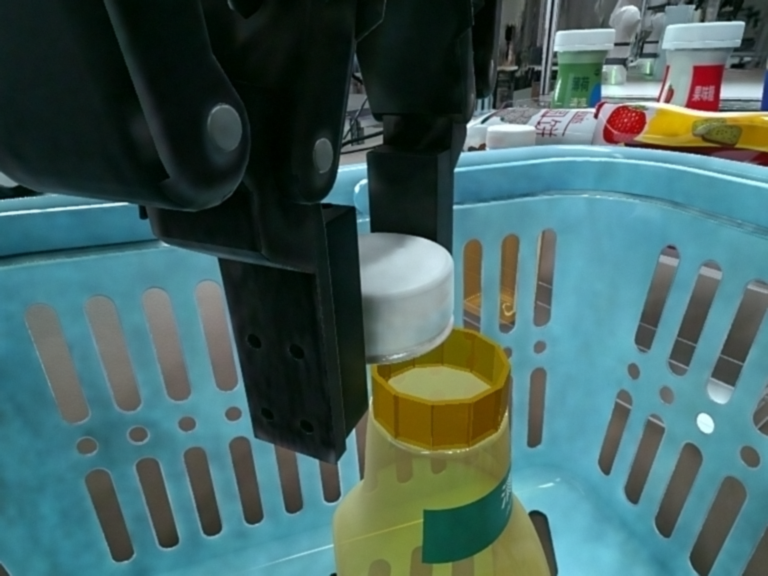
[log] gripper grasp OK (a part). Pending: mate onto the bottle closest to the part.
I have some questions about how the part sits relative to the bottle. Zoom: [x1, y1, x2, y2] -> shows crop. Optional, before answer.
[90, 100, 520, 530]
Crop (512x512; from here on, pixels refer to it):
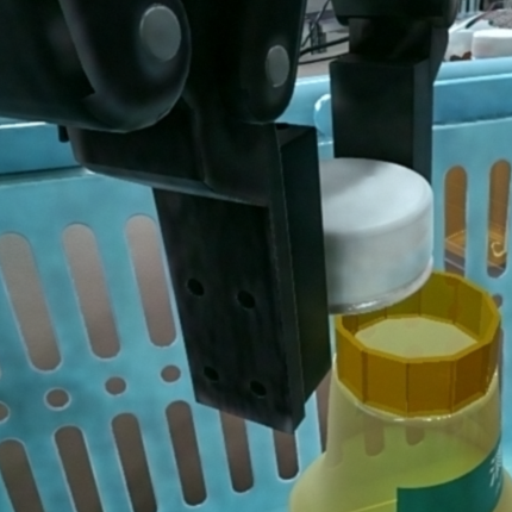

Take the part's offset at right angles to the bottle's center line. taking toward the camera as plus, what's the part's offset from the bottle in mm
-10 mm

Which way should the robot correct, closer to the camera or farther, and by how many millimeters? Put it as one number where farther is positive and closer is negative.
-10 mm

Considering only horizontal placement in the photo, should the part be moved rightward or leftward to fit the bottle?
It should be moved rightward.

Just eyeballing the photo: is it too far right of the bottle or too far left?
It's too far left.
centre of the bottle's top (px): (415, 309)
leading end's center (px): (339, 263)
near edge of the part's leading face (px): (334, 316)
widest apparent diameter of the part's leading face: 186 px
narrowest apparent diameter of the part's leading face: 94 px
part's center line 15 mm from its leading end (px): (336, 197)
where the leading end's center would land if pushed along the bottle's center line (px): (340, 283)
